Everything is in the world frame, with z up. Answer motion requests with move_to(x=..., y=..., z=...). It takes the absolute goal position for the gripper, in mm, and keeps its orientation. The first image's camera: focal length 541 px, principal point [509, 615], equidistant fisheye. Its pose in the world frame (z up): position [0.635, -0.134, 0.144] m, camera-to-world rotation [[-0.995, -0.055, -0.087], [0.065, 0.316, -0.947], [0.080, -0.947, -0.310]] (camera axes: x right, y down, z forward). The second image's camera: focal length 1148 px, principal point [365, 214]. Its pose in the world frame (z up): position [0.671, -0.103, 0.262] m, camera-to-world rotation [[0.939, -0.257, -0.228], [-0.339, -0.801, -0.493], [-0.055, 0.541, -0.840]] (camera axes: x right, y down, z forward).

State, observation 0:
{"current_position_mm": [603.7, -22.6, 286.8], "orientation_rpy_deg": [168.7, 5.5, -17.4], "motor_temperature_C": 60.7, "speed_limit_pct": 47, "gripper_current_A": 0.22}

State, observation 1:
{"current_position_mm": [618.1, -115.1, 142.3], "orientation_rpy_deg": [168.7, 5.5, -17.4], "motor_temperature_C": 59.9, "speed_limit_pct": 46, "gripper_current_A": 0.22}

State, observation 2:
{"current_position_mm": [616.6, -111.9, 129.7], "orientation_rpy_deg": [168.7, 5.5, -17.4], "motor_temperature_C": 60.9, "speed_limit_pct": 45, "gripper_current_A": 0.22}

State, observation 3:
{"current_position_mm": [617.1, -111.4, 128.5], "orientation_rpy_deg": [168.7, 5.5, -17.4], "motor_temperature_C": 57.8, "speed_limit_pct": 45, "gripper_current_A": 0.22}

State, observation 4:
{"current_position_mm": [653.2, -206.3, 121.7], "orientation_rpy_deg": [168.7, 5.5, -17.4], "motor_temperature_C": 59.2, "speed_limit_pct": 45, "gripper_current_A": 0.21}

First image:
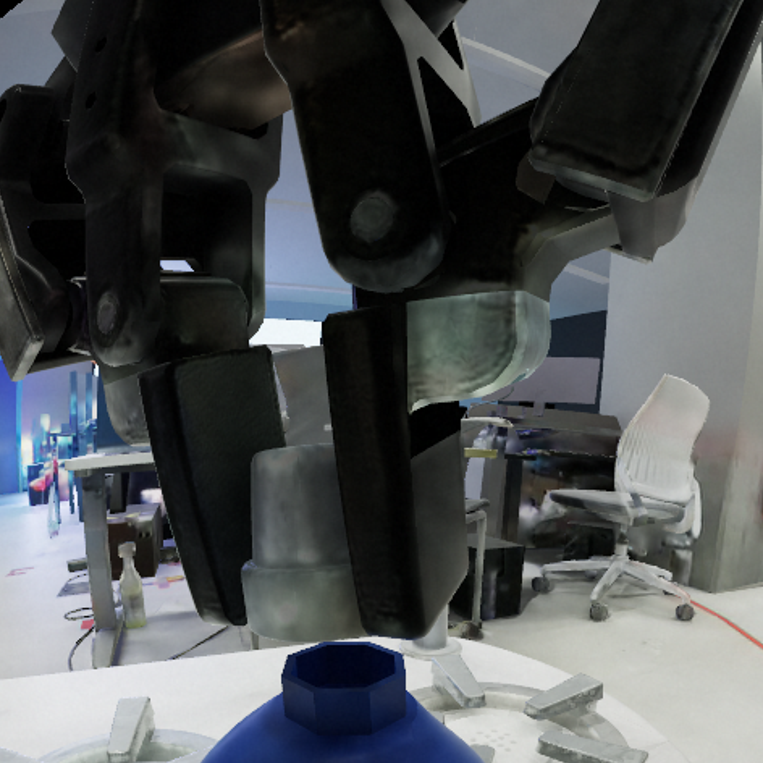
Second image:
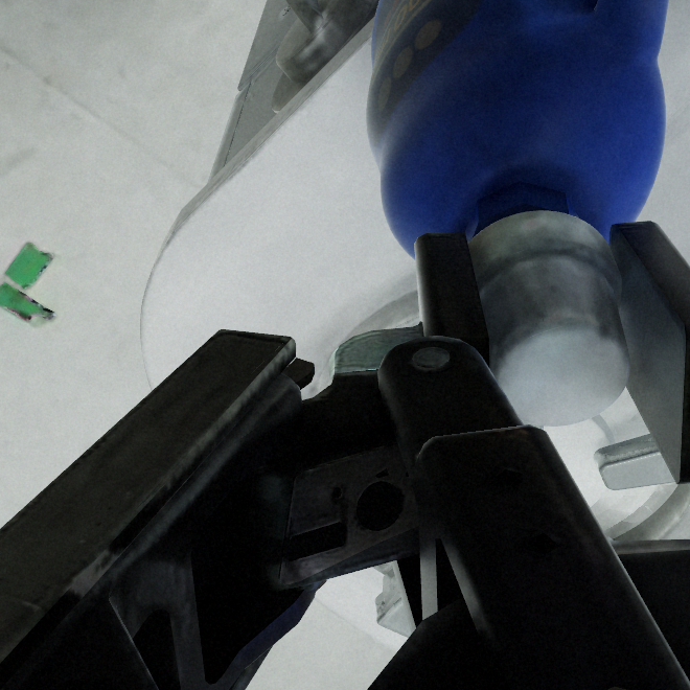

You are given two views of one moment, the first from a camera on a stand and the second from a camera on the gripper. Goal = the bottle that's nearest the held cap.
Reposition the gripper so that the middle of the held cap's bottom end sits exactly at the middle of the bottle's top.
move_to(x=652.2, y=-207.9, z=113.7)
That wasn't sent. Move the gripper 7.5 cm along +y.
move_to(x=653.2, y=-131.3, z=121.7)
